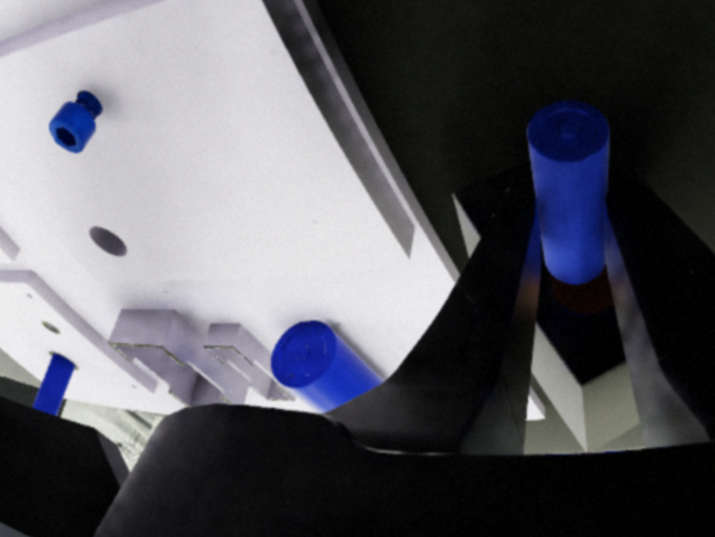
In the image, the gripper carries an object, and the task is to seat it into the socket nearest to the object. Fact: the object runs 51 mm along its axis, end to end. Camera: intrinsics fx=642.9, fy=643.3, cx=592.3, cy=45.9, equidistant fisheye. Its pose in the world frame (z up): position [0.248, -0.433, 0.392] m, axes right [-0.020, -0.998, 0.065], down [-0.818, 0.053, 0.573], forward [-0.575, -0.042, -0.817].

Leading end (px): (575, 260)
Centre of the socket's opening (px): (588, 284)
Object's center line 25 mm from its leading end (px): (572, 205)
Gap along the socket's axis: 2 mm
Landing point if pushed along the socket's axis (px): (575, 265)

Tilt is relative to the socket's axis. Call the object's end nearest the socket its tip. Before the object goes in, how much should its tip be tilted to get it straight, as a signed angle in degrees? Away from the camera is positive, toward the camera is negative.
-8.8°

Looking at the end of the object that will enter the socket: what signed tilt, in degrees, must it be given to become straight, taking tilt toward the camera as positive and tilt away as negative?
8.8°

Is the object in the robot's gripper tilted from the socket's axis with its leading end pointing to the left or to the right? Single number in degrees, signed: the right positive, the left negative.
-0.8

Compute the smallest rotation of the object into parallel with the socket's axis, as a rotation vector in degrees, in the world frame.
[0, 9, 1]

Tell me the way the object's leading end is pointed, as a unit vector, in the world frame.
[-0.99, 0.01, -0.15]

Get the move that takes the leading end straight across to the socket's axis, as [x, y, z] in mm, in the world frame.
[0.0, -2.7, 5.8]

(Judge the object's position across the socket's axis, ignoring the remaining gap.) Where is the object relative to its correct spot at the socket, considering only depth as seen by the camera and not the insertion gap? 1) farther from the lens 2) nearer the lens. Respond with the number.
1

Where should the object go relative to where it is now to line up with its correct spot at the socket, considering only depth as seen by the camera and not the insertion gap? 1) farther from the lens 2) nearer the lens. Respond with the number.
2
